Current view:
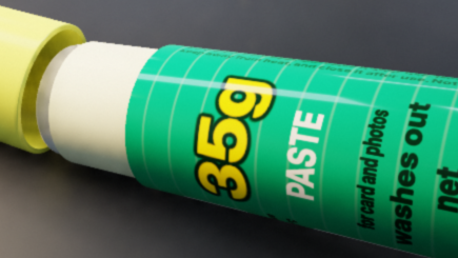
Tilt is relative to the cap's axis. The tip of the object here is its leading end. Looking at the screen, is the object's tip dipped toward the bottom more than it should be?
Yes
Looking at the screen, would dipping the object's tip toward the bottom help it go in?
No
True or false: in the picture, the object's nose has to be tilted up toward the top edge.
True
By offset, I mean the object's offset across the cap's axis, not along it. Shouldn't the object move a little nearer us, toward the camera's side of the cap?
Yes
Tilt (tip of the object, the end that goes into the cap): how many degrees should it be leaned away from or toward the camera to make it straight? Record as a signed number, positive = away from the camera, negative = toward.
-11°
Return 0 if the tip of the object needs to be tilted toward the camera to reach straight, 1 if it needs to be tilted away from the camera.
0
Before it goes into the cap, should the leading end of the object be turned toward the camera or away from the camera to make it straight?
toward
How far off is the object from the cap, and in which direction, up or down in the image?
1 mm down
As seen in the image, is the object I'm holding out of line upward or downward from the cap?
downward
